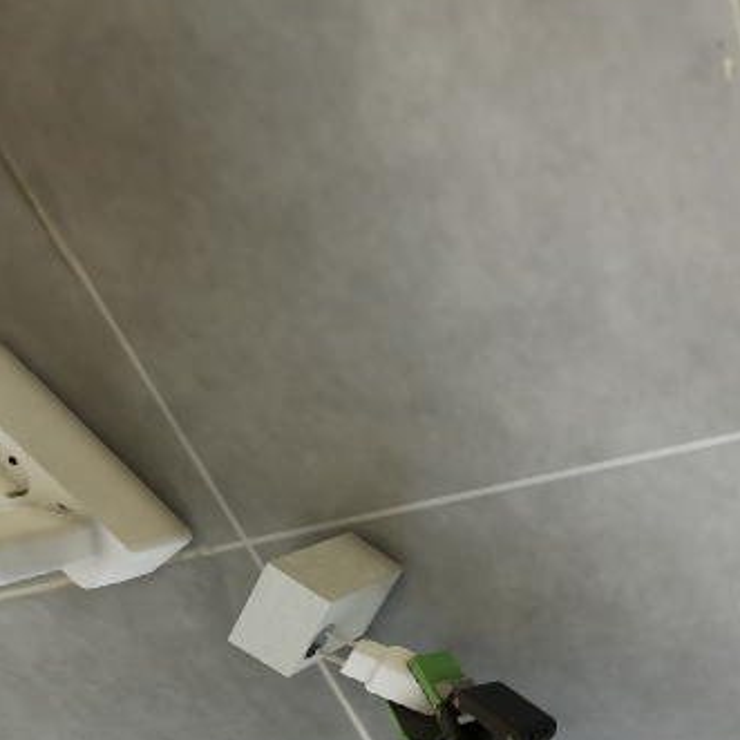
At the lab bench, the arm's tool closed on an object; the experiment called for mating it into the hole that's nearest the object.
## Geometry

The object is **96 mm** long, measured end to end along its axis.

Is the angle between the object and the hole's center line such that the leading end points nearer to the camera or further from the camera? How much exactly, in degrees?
Nearer, 8°
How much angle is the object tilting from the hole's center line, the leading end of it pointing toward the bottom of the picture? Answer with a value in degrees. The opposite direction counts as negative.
+10
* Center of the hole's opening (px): x=319, y=641
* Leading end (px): x=321, y=641
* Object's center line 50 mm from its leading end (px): x=406, y=678
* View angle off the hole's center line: 73°
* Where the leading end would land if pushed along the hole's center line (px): x=320, y=640
